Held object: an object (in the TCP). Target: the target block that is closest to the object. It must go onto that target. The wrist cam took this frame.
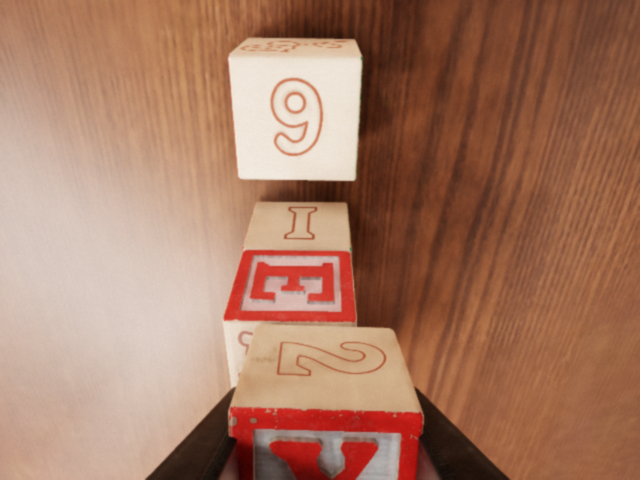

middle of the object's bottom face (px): (322, 386)
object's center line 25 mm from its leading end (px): (323, 468)
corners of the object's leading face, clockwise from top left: (254, 322), (395, 326), (385, 446), (255, 442)
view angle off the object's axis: 32°
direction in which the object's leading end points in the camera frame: [0.00, -0.25, 0.97]
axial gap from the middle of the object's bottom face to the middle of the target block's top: 5 mm
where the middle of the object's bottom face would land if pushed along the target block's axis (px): (322, 370)
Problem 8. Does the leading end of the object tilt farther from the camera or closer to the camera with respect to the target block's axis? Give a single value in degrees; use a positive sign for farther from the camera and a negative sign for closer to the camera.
16
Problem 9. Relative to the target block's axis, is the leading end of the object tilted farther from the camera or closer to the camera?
farther
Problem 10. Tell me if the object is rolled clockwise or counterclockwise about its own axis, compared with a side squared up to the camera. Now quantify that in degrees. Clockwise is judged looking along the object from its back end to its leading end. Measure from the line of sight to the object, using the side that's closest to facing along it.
clockwise, 2°
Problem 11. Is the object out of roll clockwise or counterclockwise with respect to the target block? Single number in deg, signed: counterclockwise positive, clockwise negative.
-1
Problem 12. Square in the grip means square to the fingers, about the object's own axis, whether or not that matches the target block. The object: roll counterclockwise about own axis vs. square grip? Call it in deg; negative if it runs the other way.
-1
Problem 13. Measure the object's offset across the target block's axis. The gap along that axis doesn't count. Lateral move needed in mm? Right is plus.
-7 mm
